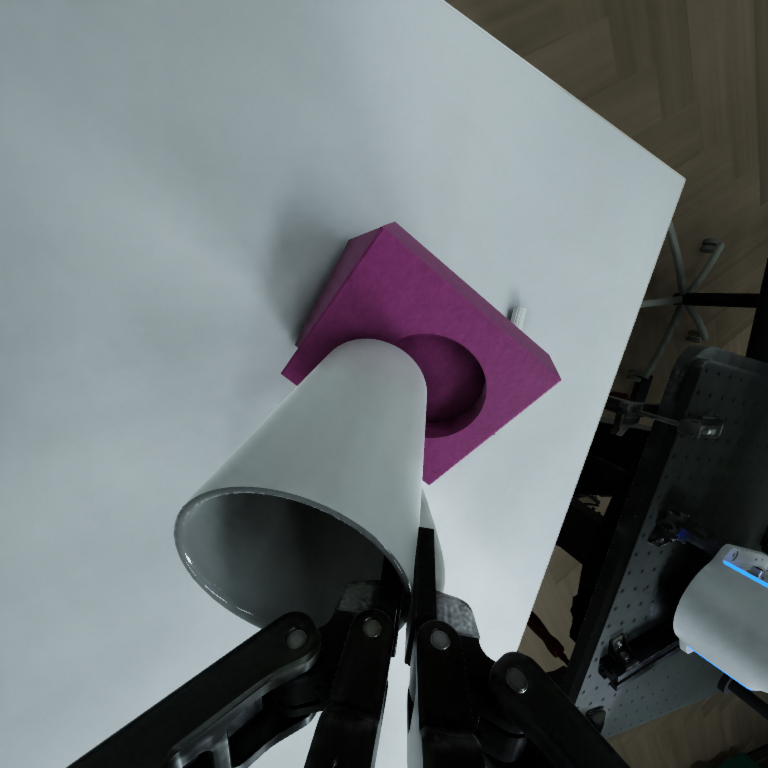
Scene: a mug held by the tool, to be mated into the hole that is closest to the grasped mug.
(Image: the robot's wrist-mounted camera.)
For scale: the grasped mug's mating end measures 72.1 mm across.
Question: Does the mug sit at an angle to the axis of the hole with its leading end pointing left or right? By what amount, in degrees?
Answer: 1° left
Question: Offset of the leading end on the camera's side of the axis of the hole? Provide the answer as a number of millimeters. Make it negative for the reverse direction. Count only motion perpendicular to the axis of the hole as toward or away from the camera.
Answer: -10.7
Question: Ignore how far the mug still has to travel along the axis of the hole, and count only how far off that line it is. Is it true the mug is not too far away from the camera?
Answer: No
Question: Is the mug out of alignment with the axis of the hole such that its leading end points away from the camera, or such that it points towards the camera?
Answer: towards
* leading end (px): (371, 389)
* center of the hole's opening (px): (425, 389)
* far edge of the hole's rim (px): (407, 433)
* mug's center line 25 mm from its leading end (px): (362, 411)
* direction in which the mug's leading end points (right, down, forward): [0.20, -0.49, 0.85]
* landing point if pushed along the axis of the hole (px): (373, 386)
